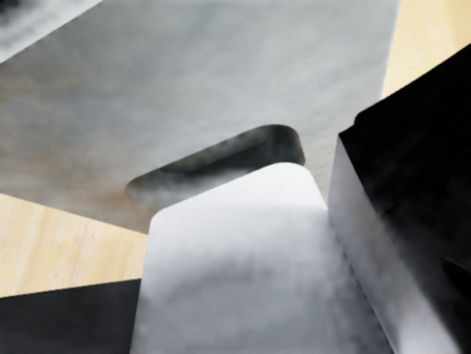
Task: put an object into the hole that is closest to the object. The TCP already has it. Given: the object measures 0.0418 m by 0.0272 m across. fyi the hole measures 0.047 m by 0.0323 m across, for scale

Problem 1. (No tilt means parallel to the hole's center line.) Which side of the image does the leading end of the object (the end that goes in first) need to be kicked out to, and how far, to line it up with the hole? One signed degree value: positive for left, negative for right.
5°
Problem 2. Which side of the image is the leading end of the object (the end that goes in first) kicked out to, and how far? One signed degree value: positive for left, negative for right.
-5°
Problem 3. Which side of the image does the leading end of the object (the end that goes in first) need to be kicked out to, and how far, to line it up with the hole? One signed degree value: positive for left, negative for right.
5°
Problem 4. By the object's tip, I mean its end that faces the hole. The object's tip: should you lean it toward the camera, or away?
toward
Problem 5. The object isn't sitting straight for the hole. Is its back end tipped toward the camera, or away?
Toward
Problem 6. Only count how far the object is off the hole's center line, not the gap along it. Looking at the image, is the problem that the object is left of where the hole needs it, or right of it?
It's right of it.
